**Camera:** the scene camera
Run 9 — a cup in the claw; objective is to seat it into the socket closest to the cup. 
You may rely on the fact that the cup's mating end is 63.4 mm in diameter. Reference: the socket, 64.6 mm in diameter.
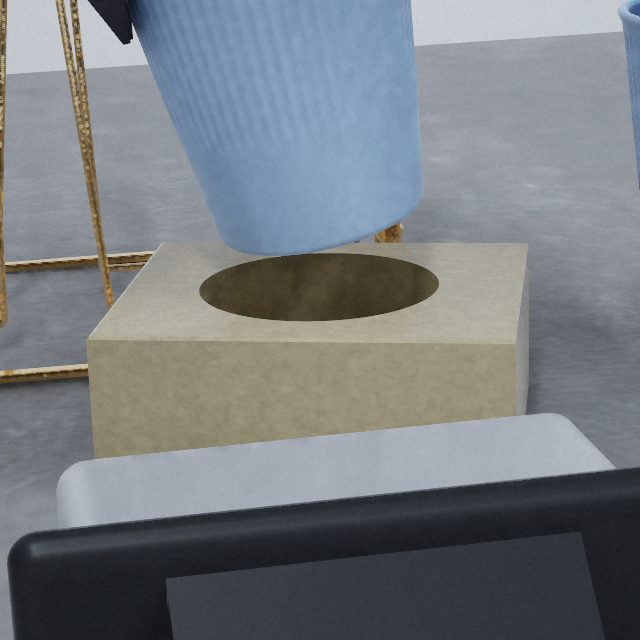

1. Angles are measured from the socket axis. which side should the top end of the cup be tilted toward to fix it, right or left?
right
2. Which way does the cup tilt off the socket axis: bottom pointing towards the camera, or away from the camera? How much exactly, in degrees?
away, 5°
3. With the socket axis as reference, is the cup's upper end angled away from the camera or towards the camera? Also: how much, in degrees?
towards, 5°
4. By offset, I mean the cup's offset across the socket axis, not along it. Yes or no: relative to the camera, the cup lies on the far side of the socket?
Yes
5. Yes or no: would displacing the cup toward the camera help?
Yes
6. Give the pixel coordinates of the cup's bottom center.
(321, 215)
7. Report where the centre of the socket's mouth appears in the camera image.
(319, 285)
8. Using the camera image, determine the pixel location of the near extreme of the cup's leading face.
(325, 251)
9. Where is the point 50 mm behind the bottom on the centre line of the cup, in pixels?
(280, 38)
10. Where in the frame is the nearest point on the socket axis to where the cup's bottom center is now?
(316, 221)
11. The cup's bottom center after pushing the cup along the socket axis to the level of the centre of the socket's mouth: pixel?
(324, 278)
